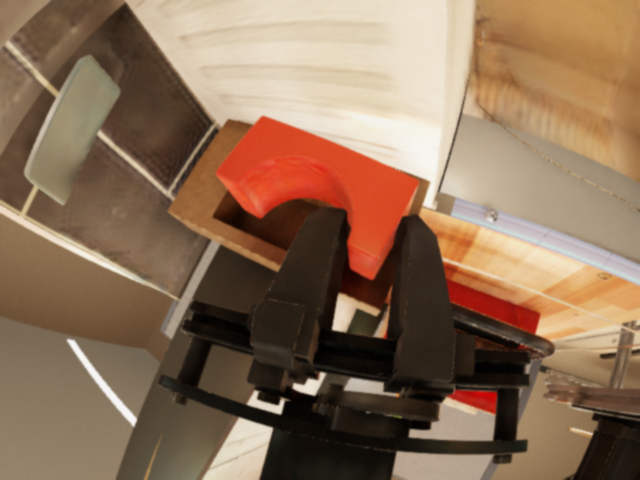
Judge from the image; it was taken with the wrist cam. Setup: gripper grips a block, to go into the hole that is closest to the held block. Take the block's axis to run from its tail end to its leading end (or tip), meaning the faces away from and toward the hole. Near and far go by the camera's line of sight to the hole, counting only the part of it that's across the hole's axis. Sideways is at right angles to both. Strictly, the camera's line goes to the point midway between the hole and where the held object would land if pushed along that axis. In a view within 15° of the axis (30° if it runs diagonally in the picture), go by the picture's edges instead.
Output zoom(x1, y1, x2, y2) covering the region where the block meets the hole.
zoom(120, 50, 490, 420)
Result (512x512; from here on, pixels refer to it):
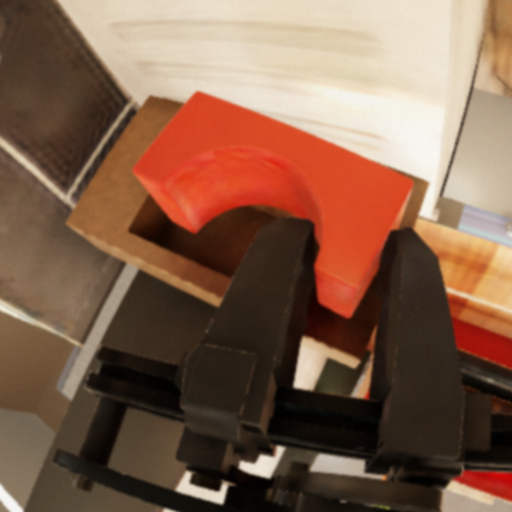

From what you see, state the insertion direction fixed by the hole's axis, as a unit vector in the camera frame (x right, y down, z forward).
[0.12, 0.32, 0.94]

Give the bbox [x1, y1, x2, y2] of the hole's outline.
[126, 157, 346, 310]

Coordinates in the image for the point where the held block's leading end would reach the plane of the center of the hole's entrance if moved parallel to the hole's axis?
(279, 228)

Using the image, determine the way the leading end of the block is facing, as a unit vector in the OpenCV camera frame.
[0.12, 0.33, 0.94]

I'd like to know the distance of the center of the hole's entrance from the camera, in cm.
12.5 cm

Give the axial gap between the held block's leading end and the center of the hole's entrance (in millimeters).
1.4

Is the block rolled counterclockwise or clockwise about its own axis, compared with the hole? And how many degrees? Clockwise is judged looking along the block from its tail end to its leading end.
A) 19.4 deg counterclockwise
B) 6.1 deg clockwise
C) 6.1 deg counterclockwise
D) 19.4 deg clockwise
B

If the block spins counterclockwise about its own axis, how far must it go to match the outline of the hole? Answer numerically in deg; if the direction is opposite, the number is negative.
6.1

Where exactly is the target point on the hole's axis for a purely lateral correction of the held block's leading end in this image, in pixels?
(229, 223)

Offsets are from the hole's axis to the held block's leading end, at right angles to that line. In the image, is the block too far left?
No

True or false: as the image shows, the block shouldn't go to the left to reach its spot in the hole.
False

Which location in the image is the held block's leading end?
(279, 226)

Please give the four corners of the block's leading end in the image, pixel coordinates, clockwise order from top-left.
(222, 150), (397, 233), (349, 320), (170, 220)

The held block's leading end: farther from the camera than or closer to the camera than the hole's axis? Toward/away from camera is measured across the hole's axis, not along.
Closer

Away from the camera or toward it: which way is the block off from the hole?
toward

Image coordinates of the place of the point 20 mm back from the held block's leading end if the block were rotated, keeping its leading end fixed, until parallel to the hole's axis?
(270, 193)

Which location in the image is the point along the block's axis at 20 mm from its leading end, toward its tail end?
(269, 192)

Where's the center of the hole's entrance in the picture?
(230, 225)
